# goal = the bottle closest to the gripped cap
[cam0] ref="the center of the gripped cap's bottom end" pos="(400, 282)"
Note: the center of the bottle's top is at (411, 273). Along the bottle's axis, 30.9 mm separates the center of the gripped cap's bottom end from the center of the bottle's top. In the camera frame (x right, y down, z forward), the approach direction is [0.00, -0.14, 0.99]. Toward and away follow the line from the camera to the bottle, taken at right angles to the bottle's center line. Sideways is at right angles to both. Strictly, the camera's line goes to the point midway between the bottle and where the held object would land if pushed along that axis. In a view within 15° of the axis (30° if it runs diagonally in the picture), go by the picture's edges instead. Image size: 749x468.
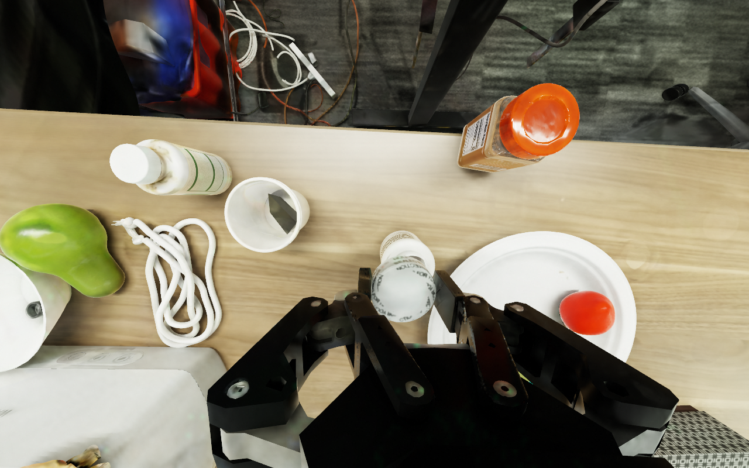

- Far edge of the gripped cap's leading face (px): (409, 306)
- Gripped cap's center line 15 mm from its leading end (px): (404, 293)
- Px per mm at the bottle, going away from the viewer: 1.2
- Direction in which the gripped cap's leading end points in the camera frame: [-0.07, -0.27, 0.96]
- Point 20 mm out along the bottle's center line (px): (415, 281)
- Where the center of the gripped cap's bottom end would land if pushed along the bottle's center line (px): (396, 269)
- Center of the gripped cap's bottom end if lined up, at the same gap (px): (417, 287)
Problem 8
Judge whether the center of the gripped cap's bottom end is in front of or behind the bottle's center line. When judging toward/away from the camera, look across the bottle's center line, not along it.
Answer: In front
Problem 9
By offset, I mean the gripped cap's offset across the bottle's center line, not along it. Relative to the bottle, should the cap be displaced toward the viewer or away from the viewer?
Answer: Away from the viewer
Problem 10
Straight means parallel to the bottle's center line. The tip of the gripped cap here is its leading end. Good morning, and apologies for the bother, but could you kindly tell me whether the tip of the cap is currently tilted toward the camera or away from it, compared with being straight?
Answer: Toward
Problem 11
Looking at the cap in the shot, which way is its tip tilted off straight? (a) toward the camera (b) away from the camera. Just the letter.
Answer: a
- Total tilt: 8 degrees
